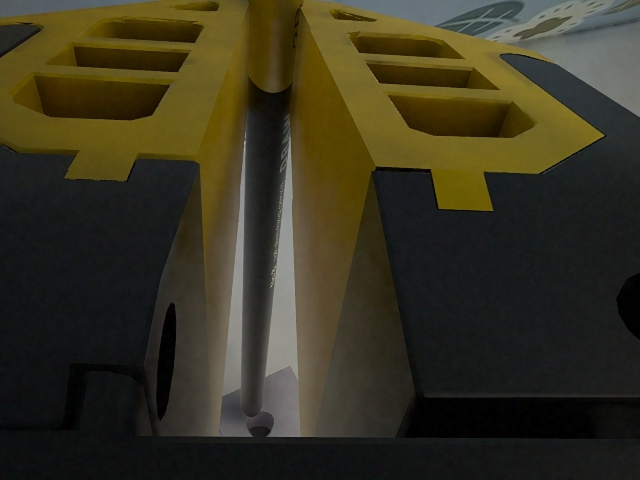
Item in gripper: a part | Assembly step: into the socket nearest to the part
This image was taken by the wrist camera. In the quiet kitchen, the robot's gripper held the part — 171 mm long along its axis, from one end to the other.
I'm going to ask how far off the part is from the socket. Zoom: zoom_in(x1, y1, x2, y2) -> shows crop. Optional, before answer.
zoom_in(200, 370, 300, 470)
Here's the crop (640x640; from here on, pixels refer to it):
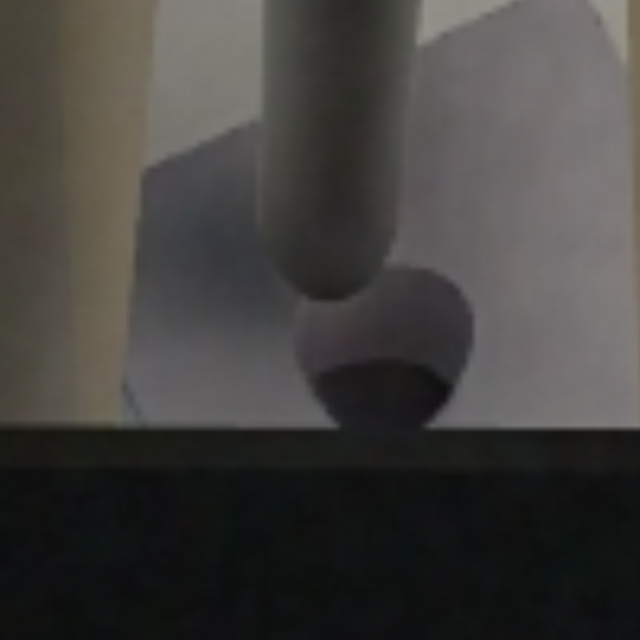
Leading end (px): (329, 229)
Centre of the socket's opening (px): (383, 346)
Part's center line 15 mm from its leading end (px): (335, 128)
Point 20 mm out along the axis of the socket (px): (392, 220)
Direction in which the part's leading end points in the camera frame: [-0.10, 0.53, 0.84]
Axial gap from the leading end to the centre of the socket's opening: 5 mm
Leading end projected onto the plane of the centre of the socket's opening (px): (328, 259)

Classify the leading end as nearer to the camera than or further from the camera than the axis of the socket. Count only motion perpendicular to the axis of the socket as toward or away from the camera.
Further

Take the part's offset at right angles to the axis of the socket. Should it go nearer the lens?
Yes

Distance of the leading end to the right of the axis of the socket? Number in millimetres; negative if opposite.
-3

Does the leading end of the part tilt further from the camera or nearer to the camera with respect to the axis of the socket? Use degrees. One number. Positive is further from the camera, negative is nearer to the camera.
0
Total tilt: 0°
